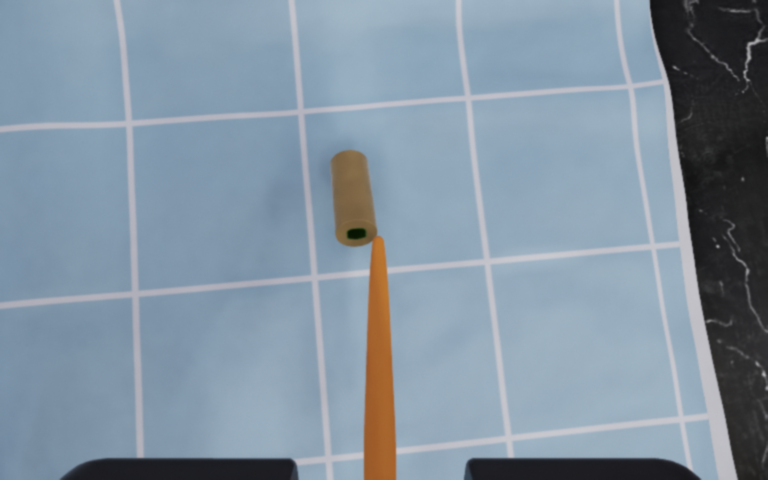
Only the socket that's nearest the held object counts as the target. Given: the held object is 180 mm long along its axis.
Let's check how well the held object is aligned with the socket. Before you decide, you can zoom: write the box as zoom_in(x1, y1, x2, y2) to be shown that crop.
zoom_in(320, 210, 450, 340)
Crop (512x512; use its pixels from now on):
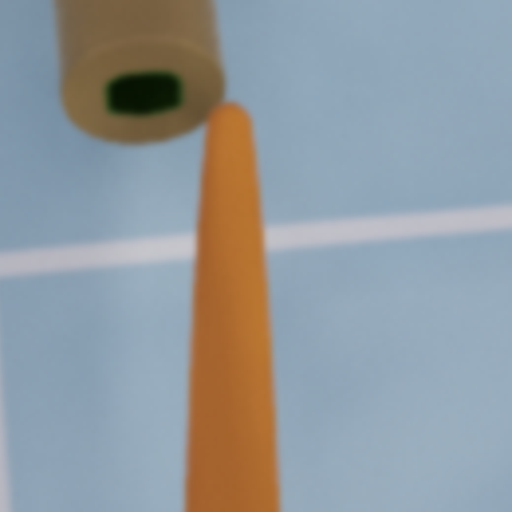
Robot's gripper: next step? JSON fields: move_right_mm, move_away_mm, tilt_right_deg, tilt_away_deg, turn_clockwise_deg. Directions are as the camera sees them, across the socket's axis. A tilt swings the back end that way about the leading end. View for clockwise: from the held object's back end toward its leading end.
{"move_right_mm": -7.9, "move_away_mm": 5.2, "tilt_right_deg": 6, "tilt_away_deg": -3, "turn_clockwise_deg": 0}
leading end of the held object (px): (229, 105)
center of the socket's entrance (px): (144, 94)
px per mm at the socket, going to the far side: 6.4
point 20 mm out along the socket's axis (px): (162, 265)
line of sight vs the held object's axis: 55°
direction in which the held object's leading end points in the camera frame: [-0.01, -0.83, 0.56]
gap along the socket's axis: 7 mm
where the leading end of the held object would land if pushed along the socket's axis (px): (221, 50)
